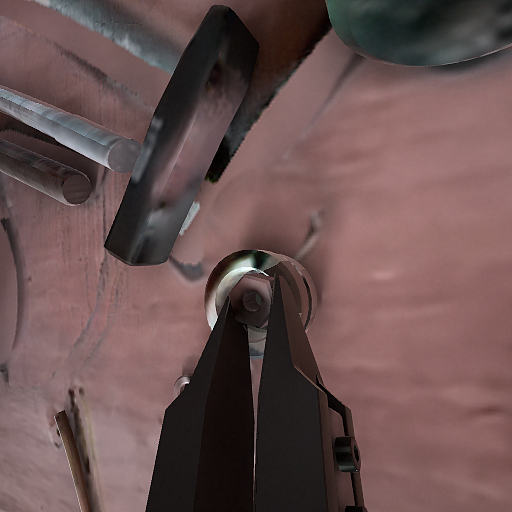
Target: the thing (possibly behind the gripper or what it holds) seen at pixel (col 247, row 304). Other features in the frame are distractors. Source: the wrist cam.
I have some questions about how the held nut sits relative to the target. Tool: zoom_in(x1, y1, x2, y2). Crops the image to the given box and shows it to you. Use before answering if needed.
zoom_in(140, 140, 380, 380)
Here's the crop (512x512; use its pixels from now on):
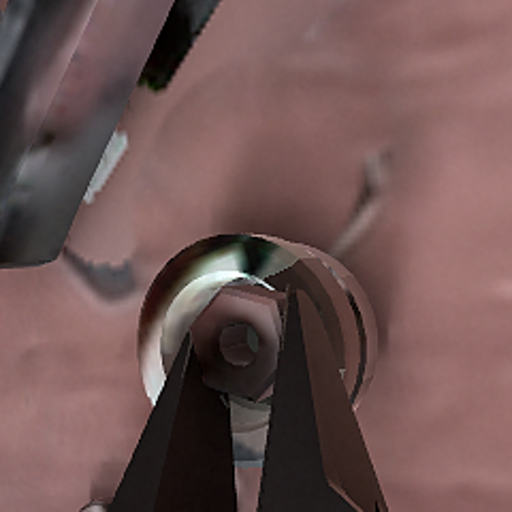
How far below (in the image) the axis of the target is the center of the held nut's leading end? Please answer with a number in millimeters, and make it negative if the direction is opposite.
-0.5
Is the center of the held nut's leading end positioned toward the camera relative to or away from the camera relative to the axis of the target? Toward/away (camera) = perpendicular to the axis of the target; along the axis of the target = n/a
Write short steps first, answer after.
Leading end at (267, 336), target at (228, 351)
Gap along the axis ≈ 5.4 mm
Pushed straight in, it lands at (281, 331)
Its miss has a component of 56.4 px toward the camera
Scale that way ≈ 5.67 px/mm
Offset = 56.4 / 5.67 = 9.9 mm
So: toward
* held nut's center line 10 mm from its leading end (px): (235, 344)
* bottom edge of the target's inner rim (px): (251, 429)
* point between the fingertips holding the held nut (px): (246, 300)
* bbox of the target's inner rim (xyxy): [162, 272, 302, 430]
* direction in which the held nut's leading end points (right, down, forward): [0.44, 0.02, 0.90]
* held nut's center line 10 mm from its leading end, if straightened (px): (235, 345)
